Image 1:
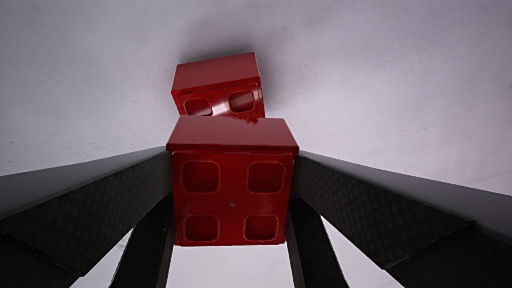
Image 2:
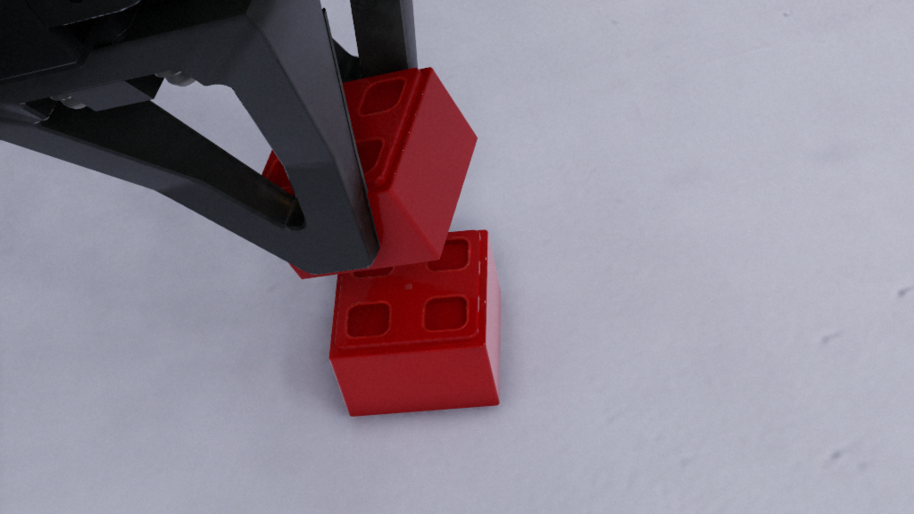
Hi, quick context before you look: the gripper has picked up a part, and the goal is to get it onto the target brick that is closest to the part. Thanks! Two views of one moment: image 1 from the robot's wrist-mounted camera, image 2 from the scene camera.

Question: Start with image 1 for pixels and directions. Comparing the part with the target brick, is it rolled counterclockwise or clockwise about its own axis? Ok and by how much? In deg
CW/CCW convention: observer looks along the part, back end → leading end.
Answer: Clockwise, 13 deg
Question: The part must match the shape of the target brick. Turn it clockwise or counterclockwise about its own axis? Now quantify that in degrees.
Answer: Counterclockwise, 13 deg
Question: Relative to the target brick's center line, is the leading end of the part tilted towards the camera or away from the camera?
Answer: Away
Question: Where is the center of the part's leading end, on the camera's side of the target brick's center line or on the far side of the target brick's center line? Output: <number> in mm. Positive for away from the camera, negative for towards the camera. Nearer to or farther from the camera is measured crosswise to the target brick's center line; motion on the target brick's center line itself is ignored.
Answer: 0
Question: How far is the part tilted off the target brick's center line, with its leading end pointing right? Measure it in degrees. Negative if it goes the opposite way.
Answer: 1
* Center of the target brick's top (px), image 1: x=224, y=122
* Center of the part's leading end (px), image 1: x=231, y=162
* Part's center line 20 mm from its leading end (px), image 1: x=232, y=202
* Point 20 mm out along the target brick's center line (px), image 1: x=225, y=161
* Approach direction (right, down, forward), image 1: [-0.10, -0.68, 0.72]
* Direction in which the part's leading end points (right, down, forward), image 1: [-0.09, -0.43, 0.90]
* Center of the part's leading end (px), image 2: x=389, y=207
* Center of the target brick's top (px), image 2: x=408, y=286
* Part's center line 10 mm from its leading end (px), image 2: x=364, y=173
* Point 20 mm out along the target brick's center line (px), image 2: x=388, y=217
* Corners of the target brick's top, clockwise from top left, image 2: x=343, y=240, x=480, y=227, x=477, y=335, x=332, y=347
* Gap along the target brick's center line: 21 mm
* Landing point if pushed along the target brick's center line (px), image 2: x=409, y=279
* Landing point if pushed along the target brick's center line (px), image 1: x=229, y=122
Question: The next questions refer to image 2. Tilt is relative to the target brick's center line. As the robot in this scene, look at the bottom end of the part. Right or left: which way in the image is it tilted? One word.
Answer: right
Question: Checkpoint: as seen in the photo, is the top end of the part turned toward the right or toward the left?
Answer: left
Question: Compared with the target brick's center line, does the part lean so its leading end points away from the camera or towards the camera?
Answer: Towards
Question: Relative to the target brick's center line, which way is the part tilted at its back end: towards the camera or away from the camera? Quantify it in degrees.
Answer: Away, 6 deg
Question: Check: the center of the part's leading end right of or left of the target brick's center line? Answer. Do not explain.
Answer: Right
